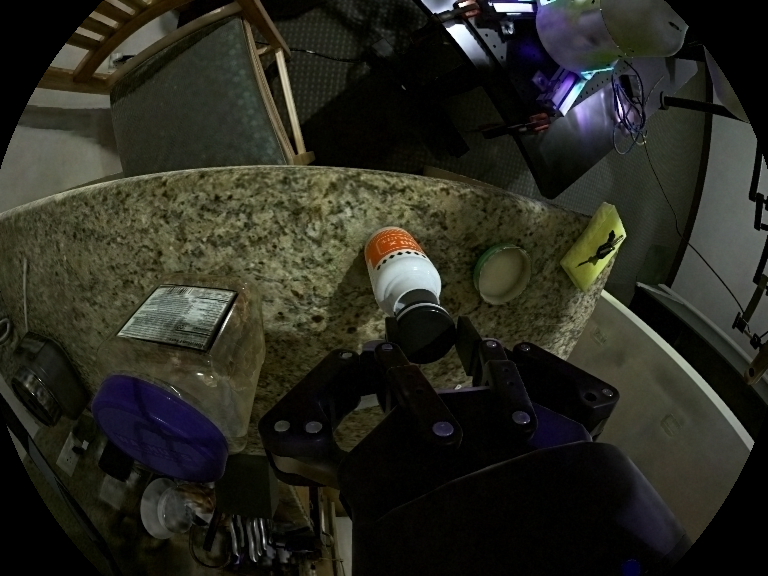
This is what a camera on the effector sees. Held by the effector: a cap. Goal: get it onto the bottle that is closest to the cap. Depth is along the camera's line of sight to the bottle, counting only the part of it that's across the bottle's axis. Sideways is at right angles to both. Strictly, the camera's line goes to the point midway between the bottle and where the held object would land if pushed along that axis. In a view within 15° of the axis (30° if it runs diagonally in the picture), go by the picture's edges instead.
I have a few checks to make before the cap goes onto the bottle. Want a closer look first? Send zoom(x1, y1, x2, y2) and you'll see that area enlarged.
zoom(350, 260, 470, 380)
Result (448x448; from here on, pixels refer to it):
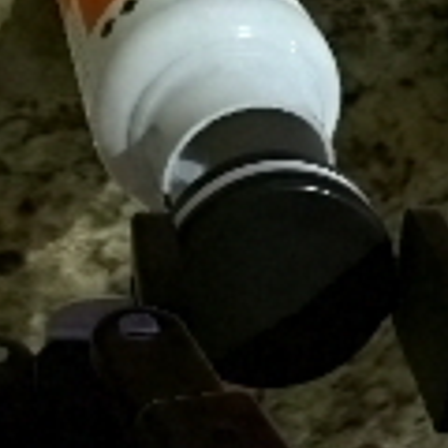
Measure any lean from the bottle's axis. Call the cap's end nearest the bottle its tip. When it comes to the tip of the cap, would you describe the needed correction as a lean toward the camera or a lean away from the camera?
Toward
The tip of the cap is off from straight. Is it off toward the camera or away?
away
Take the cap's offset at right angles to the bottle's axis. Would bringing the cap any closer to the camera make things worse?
No
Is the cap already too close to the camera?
No
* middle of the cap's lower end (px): (266, 255)
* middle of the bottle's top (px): (250, 178)
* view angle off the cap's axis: 28°
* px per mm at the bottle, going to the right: 5.6
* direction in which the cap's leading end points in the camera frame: [-0.06, -0.29, 0.96]
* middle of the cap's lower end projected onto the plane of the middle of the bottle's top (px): (255, 228)
